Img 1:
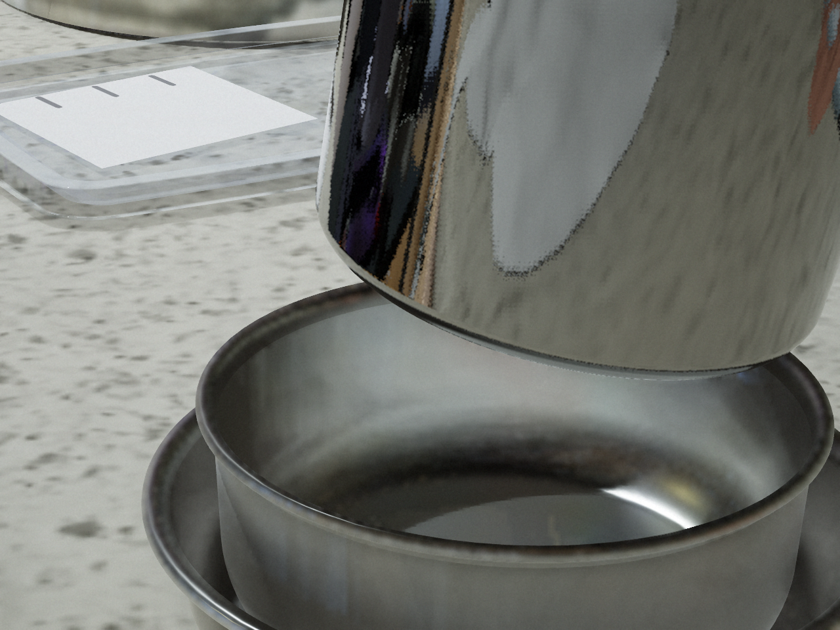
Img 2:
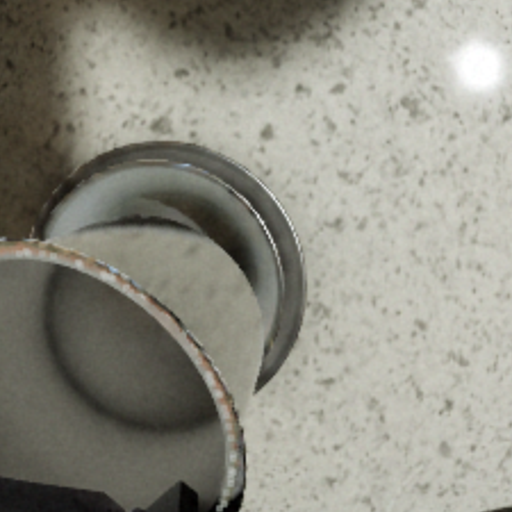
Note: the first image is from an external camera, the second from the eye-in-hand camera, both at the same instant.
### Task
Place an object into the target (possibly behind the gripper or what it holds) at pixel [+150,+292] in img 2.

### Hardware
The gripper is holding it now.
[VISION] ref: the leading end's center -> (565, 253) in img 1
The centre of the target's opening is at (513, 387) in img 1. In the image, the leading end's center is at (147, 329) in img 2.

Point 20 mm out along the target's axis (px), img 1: (517, 283)
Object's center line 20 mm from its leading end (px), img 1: (591, 149)
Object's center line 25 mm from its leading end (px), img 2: (122, 355)
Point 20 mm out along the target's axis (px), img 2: (139, 301)
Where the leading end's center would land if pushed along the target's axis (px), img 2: (159, 316)
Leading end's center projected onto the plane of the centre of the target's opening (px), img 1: (558, 372)
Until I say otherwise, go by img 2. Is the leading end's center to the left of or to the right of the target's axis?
Right
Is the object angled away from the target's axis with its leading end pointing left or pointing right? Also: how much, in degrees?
7° right
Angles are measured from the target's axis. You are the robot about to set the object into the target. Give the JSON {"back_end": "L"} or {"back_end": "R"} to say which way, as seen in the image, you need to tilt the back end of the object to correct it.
{"back_end": "R"}
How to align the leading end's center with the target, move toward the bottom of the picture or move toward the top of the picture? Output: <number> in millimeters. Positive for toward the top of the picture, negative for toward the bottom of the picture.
10
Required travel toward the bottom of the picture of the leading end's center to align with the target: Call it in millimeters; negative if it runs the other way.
-10
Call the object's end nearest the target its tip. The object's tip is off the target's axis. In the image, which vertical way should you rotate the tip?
Down
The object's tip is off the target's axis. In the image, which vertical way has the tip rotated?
Up
